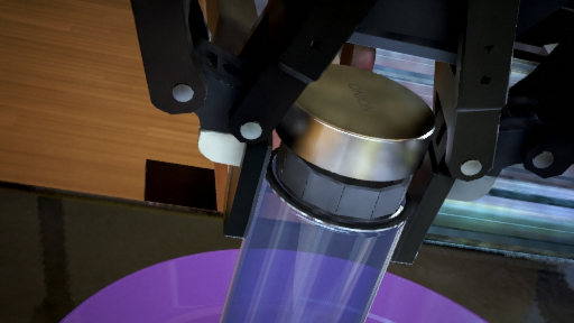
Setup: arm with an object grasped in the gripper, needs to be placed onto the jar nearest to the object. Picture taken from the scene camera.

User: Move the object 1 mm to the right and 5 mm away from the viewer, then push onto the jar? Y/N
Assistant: No. That move goes the wrong way. Move the object 1 mm to the right and 5 mm toward the viewer. Then guide it straight on.
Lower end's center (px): [348, 137]
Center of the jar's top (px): [348, 152]
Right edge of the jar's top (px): [413, 174]
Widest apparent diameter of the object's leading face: 155 px
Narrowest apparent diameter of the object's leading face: 70 px
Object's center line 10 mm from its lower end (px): [358, 106]
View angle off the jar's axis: 62°
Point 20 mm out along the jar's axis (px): [370, 88]
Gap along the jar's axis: 1 mm
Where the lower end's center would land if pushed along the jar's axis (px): [346, 142]
